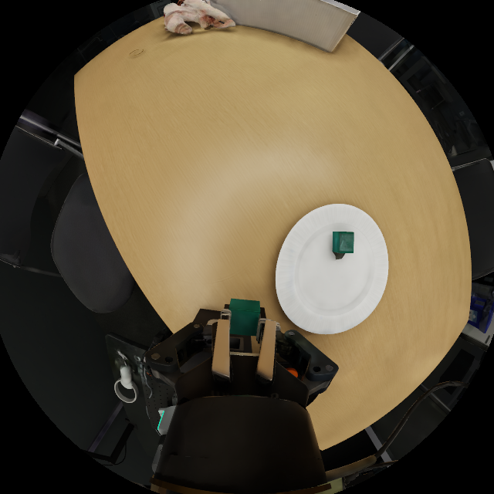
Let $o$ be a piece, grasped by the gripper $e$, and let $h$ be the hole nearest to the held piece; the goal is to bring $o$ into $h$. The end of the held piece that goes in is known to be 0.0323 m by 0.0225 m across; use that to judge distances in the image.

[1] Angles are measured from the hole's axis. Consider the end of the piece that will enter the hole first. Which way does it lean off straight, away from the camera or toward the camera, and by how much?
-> Away from the camera, 10°
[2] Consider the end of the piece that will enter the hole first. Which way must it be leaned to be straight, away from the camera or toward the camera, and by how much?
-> Toward the camera, 10°
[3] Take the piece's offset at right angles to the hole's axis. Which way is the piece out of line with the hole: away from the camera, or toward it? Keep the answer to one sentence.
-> It is out of line toward the camera.
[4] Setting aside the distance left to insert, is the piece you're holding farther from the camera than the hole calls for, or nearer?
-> Nearer
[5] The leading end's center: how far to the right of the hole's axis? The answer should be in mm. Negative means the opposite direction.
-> 16.9
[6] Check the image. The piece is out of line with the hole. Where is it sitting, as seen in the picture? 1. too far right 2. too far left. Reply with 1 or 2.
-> 1
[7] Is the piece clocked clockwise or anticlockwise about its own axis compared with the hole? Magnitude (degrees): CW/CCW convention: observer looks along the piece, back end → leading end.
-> 2° clockwise
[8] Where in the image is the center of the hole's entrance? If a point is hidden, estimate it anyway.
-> x=226, y=342
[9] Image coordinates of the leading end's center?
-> x=242, y=329
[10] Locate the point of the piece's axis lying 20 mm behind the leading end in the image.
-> x=243, y=315
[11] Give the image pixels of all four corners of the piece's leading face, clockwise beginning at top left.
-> x=229, y=321, x=256, y=324, x=256, y=336, x=227, y=333
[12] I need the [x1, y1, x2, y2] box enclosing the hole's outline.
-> [211, 335, 240, 349]
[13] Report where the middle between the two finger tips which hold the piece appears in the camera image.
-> x=243, y=313
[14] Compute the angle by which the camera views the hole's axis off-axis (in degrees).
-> 55
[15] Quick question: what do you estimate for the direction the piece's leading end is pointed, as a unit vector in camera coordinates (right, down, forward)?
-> [-0.09, 0.97, 0.24]
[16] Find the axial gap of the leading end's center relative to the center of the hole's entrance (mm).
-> 24.0
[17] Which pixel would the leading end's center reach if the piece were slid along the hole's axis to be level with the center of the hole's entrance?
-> x=240, y=345
